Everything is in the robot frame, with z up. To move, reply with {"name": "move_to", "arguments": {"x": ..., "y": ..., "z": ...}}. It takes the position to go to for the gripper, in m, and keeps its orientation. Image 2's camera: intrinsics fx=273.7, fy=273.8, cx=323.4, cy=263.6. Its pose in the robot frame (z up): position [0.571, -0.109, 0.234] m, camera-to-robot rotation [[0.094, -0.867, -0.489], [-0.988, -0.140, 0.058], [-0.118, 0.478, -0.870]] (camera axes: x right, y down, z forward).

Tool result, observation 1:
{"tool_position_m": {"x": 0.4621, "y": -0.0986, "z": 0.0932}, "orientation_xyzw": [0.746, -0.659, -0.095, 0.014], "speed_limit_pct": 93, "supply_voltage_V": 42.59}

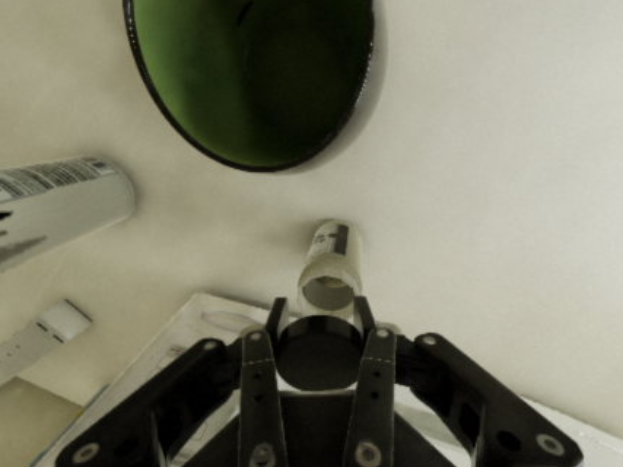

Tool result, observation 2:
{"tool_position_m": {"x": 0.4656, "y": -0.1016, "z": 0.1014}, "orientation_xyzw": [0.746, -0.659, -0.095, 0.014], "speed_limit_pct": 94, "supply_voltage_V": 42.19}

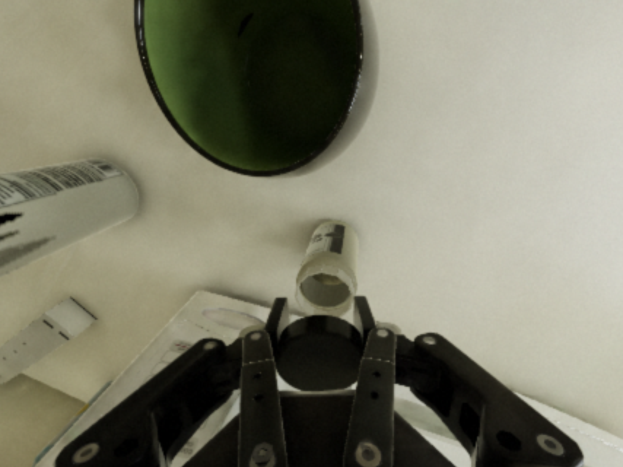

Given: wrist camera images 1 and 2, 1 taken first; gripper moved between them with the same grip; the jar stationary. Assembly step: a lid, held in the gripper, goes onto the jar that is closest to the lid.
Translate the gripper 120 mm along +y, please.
{"name": "move_to", "arguments": {"x": 0.4656, "y": 0.0184, "z": 0.1014}}

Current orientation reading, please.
[0.746, -0.659, -0.095, 0.014]
